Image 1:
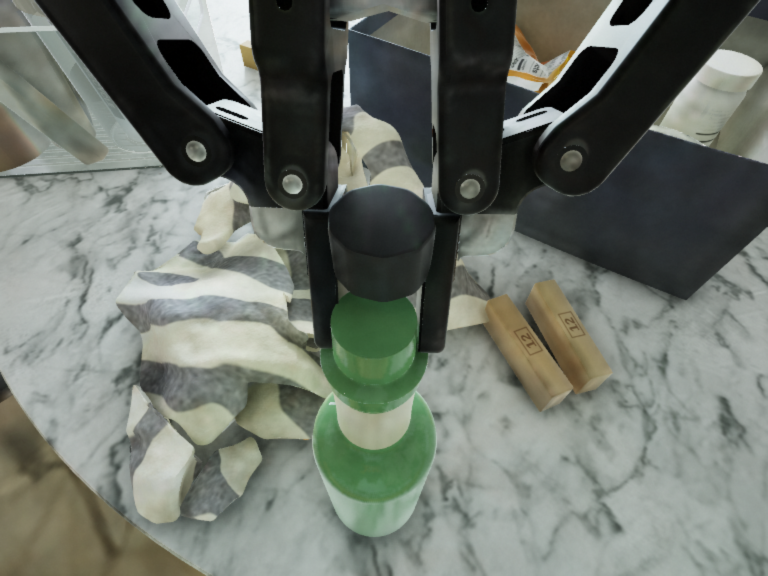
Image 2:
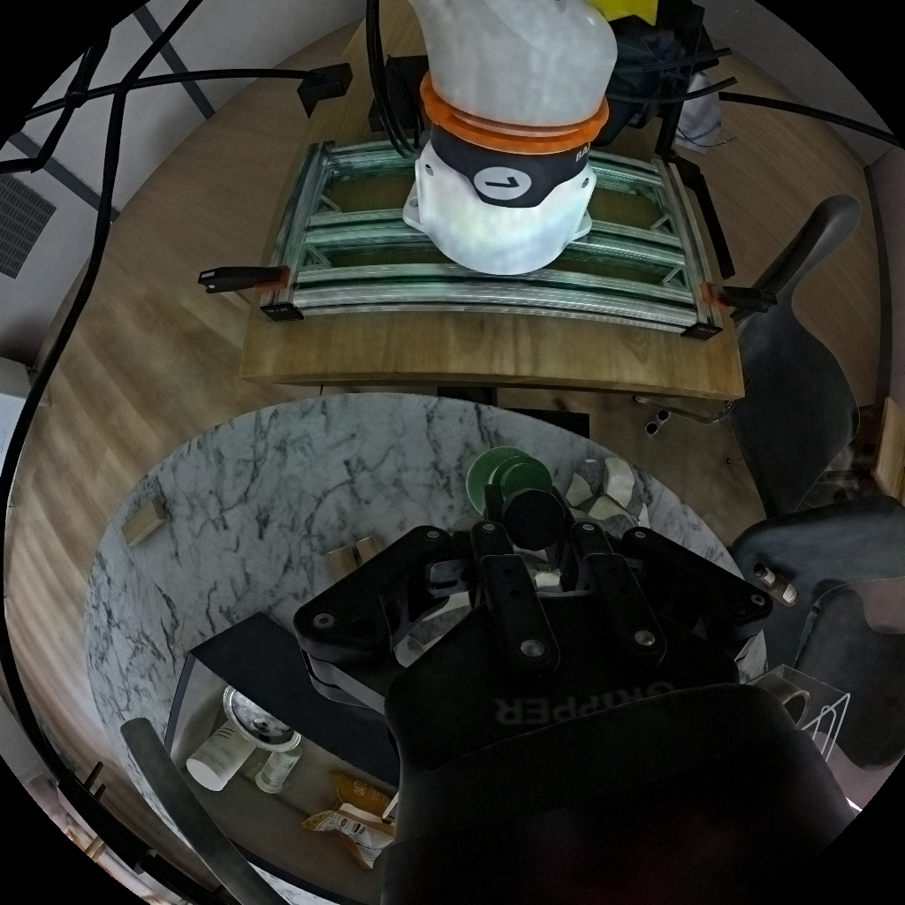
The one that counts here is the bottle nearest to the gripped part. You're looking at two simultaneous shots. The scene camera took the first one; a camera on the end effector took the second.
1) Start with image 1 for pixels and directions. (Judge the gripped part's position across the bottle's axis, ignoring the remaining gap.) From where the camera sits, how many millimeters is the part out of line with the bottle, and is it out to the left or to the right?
1.6 mm, to the right

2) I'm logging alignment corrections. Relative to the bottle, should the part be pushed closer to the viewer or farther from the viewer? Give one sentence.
It should be pushed closer to the viewer.

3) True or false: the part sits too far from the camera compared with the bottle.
True
